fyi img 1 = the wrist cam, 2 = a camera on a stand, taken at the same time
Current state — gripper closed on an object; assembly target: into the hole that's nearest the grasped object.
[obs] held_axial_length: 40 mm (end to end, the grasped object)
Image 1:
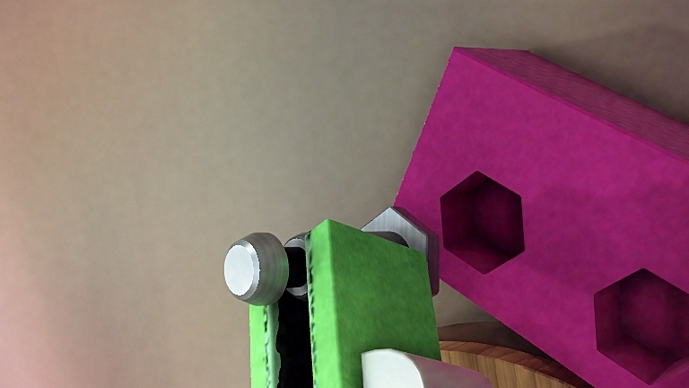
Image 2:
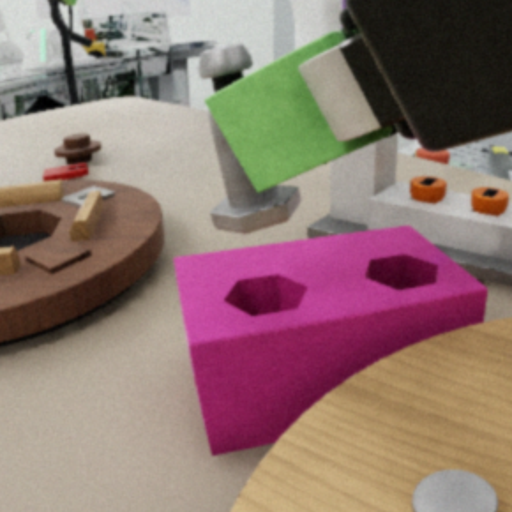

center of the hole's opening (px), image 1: (480, 223)
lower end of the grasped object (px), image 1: (405, 261)
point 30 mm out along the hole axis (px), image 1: (401, 248)
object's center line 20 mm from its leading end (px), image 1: (331, 265)
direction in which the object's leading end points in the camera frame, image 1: [0.72, 0.03, 0.69]
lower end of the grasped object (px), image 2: (259, 217)
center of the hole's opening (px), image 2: (266, 293)
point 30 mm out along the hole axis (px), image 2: (259, 183)
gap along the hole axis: 23.4 mm
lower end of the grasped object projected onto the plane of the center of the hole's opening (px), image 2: (264, 304)
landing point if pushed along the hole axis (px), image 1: (465, 240)
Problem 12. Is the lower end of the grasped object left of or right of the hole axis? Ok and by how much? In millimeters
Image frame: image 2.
0.6 mm left
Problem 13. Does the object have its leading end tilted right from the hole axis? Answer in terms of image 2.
yes
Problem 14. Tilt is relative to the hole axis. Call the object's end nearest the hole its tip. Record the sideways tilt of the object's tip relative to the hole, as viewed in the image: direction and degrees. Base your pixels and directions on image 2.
Right, 11°
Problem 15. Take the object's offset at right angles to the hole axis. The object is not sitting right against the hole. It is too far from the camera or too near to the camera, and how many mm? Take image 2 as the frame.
Too near to the camera, by 5.7 mm.
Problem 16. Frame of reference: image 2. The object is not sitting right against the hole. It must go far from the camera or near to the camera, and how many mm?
Far from the camera, by 5.7 mm.
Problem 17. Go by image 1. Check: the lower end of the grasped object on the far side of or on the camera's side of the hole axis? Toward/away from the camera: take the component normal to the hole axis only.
far side
